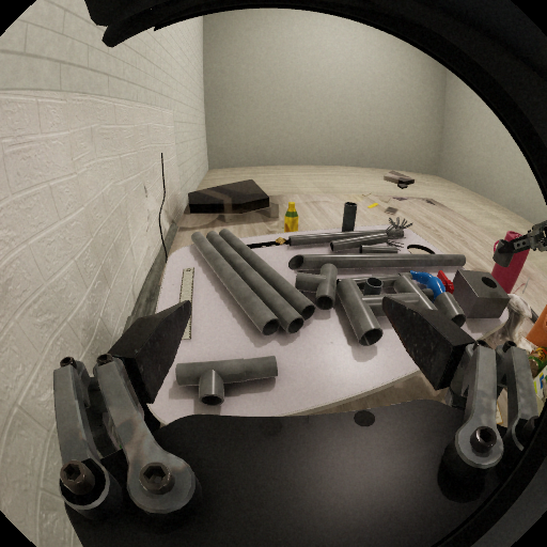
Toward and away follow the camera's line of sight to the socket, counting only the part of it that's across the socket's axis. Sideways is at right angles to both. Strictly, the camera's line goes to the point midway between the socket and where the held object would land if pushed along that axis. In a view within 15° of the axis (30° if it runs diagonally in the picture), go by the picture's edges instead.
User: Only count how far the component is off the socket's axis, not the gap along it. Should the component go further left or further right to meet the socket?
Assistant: left
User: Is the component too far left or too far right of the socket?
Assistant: right
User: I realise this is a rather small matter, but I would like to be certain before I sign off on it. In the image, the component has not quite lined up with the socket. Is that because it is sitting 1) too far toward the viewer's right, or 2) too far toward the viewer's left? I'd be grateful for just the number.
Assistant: 1
